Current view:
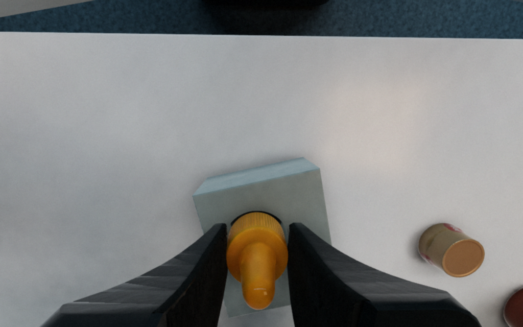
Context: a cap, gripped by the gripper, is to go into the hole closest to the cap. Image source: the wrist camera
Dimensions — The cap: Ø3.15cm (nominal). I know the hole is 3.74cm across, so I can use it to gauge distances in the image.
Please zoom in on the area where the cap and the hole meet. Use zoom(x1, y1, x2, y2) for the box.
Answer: zoom(170, 137, 360, 327)
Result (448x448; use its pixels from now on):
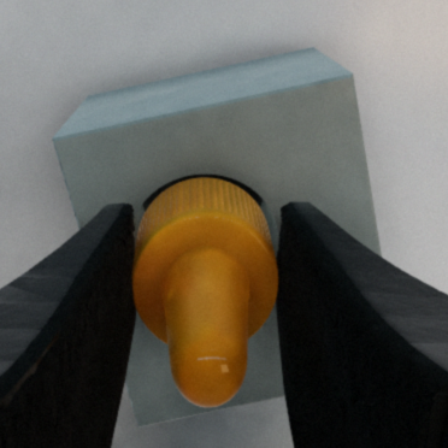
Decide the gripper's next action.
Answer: Tilt the cap's tail end 7 degrees away from the camera, pivoting on its leading end. Shift the cap 4 mm away from the camera. Then guide it straight in.
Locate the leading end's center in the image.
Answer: (203, 240)
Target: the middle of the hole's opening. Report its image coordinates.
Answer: (204, 244)
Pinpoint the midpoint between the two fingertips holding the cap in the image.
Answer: (204, 249)
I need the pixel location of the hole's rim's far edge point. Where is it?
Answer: (206, 309)
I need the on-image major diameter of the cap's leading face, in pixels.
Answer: 132 px
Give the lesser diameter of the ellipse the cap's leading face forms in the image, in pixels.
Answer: 126 px
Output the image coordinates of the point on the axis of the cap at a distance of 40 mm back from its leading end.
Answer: (208, 357)
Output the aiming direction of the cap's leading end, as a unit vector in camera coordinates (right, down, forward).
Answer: [-0.04, -0.08, 1.00]
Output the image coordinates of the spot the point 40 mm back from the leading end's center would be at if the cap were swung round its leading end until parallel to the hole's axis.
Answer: (207, 384)
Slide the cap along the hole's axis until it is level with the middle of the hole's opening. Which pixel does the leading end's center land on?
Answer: (203, 230)
